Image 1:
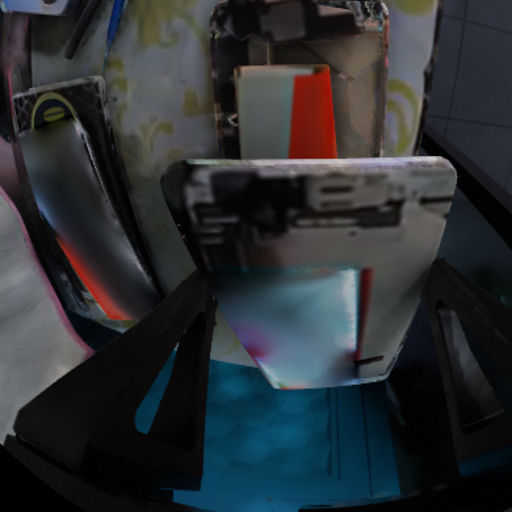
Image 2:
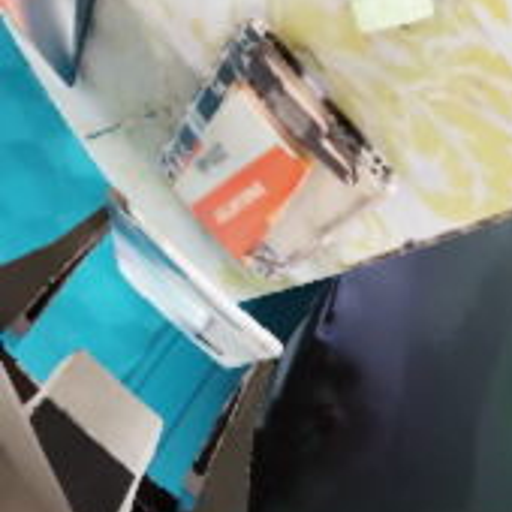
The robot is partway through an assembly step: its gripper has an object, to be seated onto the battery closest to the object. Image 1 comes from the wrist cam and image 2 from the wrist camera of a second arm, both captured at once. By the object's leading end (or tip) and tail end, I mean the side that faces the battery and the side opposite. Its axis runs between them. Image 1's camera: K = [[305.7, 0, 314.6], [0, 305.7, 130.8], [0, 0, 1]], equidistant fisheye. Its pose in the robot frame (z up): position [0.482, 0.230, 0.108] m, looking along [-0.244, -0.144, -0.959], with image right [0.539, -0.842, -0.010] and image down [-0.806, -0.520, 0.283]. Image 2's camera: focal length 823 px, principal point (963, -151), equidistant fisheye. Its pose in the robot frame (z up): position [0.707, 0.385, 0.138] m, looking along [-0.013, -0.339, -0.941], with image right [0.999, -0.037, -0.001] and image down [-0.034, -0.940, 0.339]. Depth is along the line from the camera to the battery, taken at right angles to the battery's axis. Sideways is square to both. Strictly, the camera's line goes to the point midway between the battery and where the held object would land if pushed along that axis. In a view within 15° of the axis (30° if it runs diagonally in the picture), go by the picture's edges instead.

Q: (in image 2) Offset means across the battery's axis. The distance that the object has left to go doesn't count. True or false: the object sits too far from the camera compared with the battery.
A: True
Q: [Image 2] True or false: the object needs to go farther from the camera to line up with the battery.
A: False
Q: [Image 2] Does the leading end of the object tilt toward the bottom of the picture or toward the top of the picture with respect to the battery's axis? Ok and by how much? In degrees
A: 3.6 degrees up
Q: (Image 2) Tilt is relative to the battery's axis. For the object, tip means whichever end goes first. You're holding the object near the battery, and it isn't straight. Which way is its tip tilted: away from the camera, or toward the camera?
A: toward
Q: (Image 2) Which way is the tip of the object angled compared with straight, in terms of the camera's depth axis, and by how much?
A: Toward the camera, 8.3°
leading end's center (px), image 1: (318, 324)
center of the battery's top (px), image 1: (296, 205)
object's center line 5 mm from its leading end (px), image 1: (319, 334)
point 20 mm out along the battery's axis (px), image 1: (293, 229)
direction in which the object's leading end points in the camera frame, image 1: [-0.05, -0.42, 0.91]
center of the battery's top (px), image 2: (235, 188)
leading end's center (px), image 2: (179, 292)
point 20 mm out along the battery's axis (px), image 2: (208, 219)
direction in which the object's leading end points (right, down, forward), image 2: [0.08, -0.46, 0.88]
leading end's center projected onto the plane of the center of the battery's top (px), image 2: (233, 227)
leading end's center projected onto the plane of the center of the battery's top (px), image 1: (318, 260)
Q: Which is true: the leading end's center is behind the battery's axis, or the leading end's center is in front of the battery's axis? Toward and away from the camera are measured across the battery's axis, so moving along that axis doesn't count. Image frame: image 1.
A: behind
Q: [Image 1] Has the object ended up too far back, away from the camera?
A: Yes
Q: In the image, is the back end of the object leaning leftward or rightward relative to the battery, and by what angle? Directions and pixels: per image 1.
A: Rightward, 4.1°
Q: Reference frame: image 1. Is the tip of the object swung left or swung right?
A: It's swung left.
